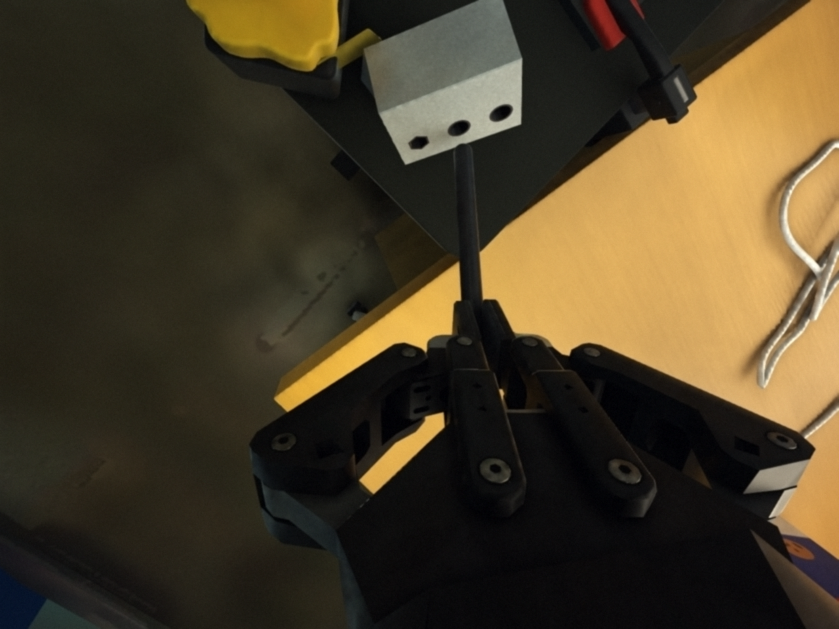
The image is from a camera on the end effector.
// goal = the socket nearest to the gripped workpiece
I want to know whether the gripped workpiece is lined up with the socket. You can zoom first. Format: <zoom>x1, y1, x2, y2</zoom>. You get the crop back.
<zoom>410, 90, 530, 210</zoom>
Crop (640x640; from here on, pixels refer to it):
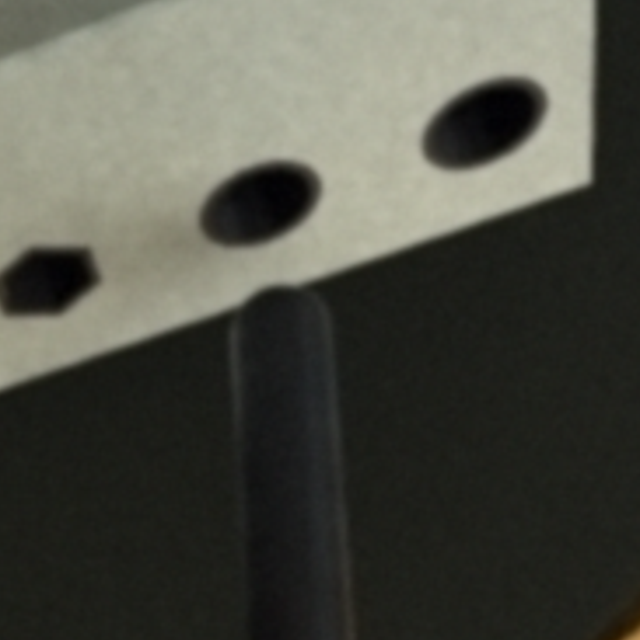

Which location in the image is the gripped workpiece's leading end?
(278, 308)

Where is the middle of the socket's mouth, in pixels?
(260, 205)

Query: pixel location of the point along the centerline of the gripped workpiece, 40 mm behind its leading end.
(298, 628)

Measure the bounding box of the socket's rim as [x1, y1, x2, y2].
[209, 168, 311, 240]

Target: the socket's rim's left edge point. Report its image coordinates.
(210, 224)

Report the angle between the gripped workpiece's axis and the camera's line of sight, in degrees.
45°

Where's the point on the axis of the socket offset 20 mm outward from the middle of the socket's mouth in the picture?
(307, 374)

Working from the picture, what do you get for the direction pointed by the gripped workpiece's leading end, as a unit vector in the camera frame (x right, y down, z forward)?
[0.00, -0.92, 0.38]

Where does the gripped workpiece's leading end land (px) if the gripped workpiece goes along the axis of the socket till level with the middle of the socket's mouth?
(254, 221)

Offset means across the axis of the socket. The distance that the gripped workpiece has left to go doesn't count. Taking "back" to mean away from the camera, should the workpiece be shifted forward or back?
forward

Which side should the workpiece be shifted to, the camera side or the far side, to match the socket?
The camera side, 2 mm.

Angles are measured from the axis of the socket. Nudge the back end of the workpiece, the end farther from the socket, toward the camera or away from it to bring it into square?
Away from it

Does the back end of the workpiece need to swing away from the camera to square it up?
Yes
